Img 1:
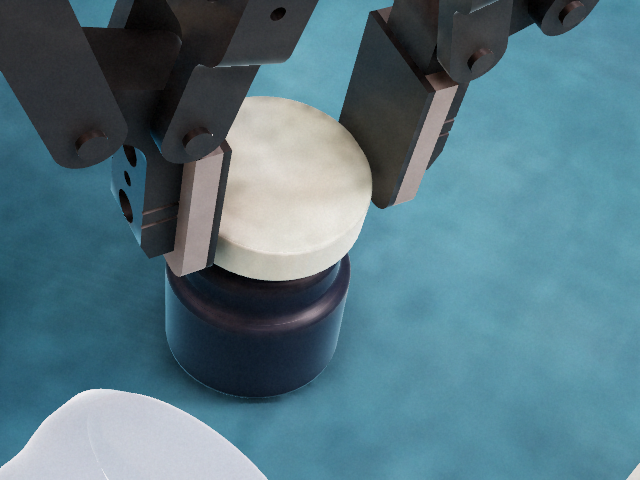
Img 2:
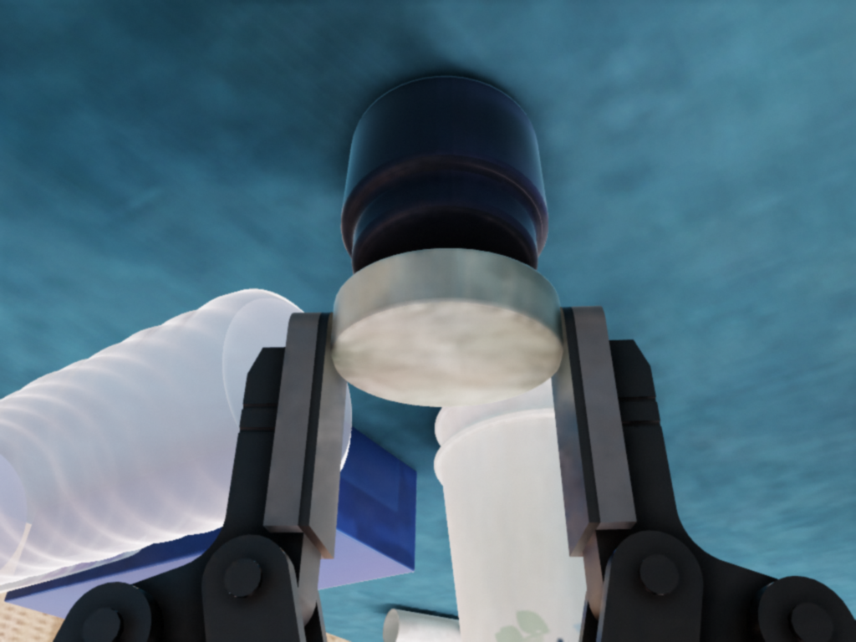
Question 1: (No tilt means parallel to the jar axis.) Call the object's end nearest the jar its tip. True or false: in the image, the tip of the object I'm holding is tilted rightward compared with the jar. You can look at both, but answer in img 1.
False
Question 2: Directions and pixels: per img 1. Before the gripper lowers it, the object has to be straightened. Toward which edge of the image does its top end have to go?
Left
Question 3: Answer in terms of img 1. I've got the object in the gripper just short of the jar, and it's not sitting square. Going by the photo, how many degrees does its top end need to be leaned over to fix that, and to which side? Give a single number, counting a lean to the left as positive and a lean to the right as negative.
4.3°
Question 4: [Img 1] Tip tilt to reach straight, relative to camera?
7.0° toward the camera.
